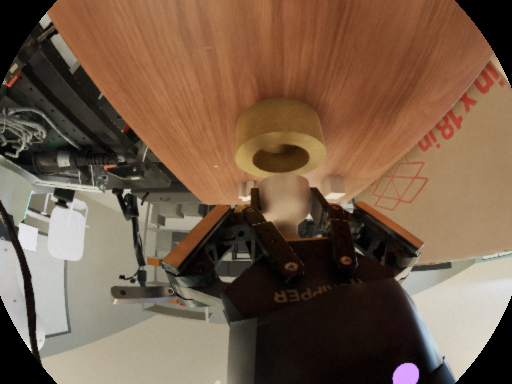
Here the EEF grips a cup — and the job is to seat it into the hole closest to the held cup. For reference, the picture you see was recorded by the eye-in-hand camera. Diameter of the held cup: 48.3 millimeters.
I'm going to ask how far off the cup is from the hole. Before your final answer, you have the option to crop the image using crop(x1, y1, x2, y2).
crop(170, 130, 320, 280)
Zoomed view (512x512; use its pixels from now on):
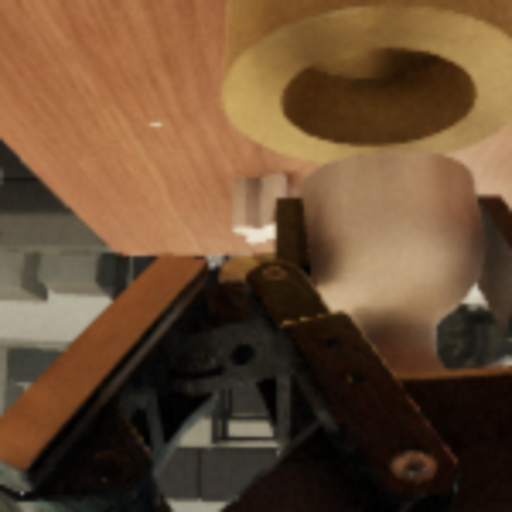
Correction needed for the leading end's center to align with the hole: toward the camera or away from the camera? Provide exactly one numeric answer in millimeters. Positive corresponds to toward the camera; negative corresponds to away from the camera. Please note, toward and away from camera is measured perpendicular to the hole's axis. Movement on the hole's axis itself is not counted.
12.4
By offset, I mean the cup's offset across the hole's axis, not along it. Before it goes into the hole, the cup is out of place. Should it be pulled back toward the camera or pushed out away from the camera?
Pulled back
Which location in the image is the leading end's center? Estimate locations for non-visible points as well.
[387, 186]
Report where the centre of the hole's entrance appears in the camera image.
[379, 103]
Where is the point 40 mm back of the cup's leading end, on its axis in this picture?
[396, 337]
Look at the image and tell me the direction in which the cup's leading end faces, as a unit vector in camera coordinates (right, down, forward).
[-0.01, -0.94, 0.34]
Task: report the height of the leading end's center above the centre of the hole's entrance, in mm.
18.4 mm
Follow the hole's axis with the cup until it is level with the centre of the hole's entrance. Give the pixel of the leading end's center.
[383, 125]
